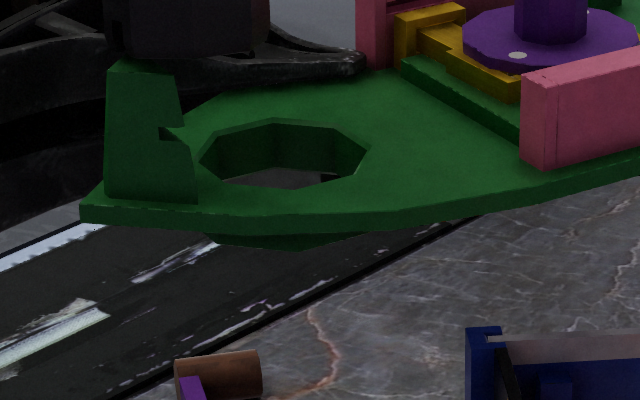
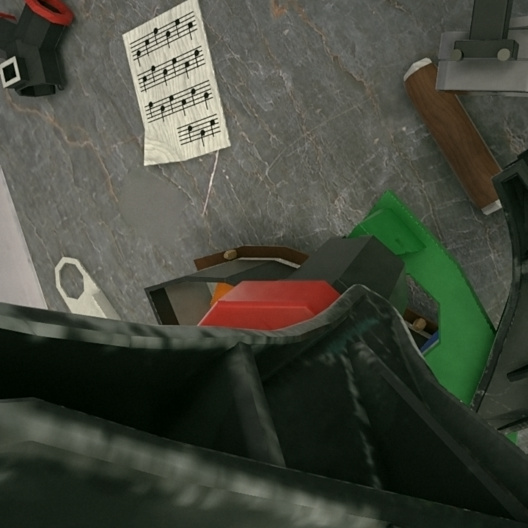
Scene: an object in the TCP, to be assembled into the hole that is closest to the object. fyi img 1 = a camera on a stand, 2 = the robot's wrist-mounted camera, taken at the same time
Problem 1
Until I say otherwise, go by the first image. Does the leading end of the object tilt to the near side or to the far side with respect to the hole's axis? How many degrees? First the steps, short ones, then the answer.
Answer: Leading end at (188, 45)
10 mm back along its center line: (186, 8)
If it were straight, that would be at (186, 10)
The difference has a component of 2.6 px to the far side
At about 1.31 px/mm, that's 2.6 / 1.31 = 2.0 mm
Its rear end leans asin(2.0 / 10) = 12° that way, so its leading end points to the near side
So: near side, 12°

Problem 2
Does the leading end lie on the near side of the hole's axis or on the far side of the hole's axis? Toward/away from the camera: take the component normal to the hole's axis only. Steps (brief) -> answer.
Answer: The first image: leading end at (188, 45), hole at (284, 152)
The second image: leading end at (357, 280), hole at (391, 319)
Let g be the gap along the axis, d the offset away from the first image's camera, and s the offset to the right in the first image
s ≈ -24.8 mm
In the first image it looks 29.5 mm out along the axis: 0.91 g + 0.41 d + 0.01 s = 29.5
In the second image it looks -21.3 mm across the axis (down is positive): 0.93 d + 0.36 s = -21.3
Solving: g = 38.7 mm, d = -13.3 mm
So: near side
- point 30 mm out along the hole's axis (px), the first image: (280, 53)
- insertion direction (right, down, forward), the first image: [0.02, 0.90, 0.43]
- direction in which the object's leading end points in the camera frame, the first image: [0.04, 0.97, 0.25]
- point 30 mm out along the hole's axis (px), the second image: (369, 338)
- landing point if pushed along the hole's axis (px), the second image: (388, 263)
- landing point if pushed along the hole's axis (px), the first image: (196, 176)
